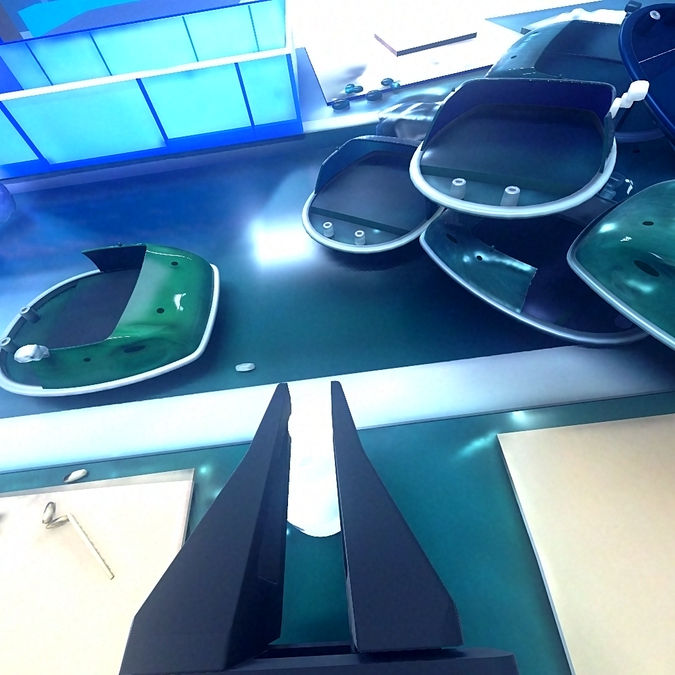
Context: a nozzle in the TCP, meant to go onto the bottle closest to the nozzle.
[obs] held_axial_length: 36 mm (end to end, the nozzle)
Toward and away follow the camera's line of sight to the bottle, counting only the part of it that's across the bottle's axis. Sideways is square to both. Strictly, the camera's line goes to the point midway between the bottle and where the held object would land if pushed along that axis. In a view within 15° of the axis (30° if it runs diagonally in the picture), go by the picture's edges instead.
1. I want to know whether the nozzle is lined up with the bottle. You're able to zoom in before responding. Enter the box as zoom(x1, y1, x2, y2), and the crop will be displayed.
zoom(250, 320, 420, 490)
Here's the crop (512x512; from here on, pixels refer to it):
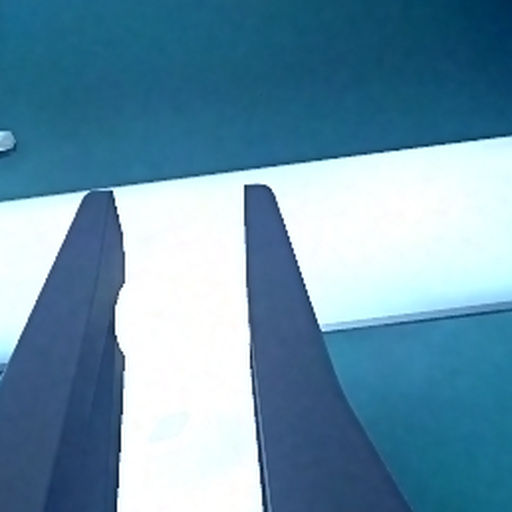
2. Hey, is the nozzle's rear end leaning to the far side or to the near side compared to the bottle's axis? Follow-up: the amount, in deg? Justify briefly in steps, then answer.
If it were straight, the nozzle would be seen about 24° from end-on
It's seen about 8° from end-on
Its rear end leans 24 - 8 = 16° to the near side, so its lower end points to the far side
Answer: 16° to the near side
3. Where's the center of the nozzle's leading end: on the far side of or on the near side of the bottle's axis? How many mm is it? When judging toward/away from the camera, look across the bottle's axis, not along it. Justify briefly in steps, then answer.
Lower end at (190, 331), bottle at (158, 406)
Gap along the axis ≈ 11.9 mm
Pushed straight on, it lands at (203, 363)
Its miss has a component of 16.8 px to the far side
Scale that way ≈ 6.76 px/mm
Offset = 16.8 / 6.76 = 2.5 mm
Answer: 2.5 mm to the far side
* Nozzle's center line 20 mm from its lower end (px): (178, 311)
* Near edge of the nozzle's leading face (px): (220, 390)
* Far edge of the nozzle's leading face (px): (162, 275)
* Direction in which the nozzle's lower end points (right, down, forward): [0.01, 0.37, 0.93]
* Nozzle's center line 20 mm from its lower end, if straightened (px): (164, 267)
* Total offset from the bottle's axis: 8.6 mm
